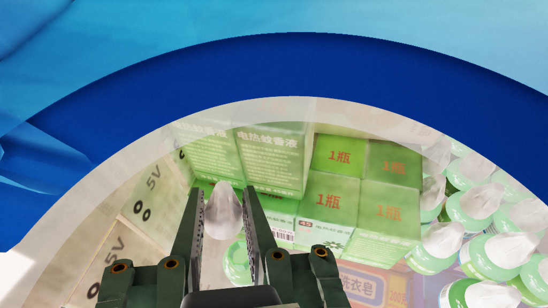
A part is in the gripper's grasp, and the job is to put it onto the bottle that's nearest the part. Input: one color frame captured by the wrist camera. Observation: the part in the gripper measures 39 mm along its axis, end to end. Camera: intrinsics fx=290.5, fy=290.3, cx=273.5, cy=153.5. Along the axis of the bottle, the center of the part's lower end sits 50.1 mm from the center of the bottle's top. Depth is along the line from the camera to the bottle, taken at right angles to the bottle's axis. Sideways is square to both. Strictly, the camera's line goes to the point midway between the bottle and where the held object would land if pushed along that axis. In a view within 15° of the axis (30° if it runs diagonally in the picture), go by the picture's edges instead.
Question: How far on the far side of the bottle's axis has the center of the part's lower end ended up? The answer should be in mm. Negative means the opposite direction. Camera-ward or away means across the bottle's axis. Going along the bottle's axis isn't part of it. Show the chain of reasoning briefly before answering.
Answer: Bottom at (223, 223), bottle at (240, 252)
Gap along the axis ≈ 50.1 mm
Pushed straight on, it lands at (234, 245)
Its miss has a component of 9.3 px further from the camera
Scale that way ≈ 1.15 px/mm
Offset = 9.3 / 1.15 = 8.1 mm
Answer: +8.1
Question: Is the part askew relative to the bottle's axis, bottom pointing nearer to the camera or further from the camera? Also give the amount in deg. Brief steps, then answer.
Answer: Bottom at (223, 223)
30 mm back along its center line: (223, 195)
If it were straight, that would be at (214, 206)
The difference has a component of 6.6 px further from the camera
At about 1.39 px/mm, that's 6.6 / 1.39 = 4.7 mm
Its rear end leans asin(4.7 / 30) = 9° that way, so its bottom points nearer to the camera
Answer: nearer, 9°
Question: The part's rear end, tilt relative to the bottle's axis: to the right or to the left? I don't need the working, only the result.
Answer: right
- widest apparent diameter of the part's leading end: 39 px
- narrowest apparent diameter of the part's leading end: 31 px
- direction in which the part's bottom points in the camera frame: [-0.10, 0.76, 0.64]
